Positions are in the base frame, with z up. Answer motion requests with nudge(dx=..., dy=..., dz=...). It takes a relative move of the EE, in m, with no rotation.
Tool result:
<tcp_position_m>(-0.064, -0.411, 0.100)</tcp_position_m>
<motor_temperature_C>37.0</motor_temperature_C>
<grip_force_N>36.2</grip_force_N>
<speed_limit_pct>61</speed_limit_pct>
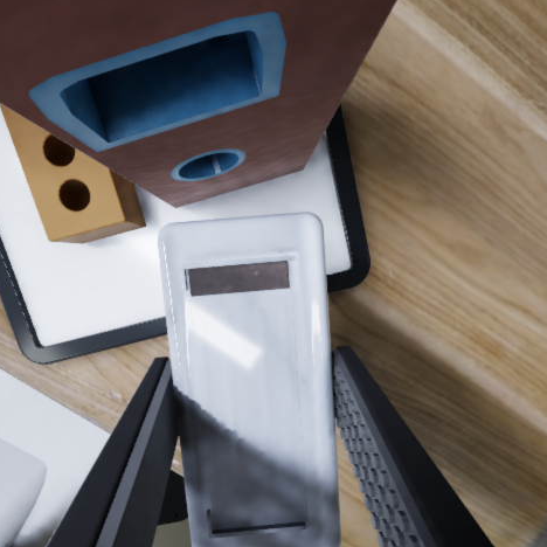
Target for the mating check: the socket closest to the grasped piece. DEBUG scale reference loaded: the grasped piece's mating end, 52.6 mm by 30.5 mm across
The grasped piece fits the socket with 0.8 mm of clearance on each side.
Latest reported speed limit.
61%
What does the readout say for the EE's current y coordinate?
-0.411
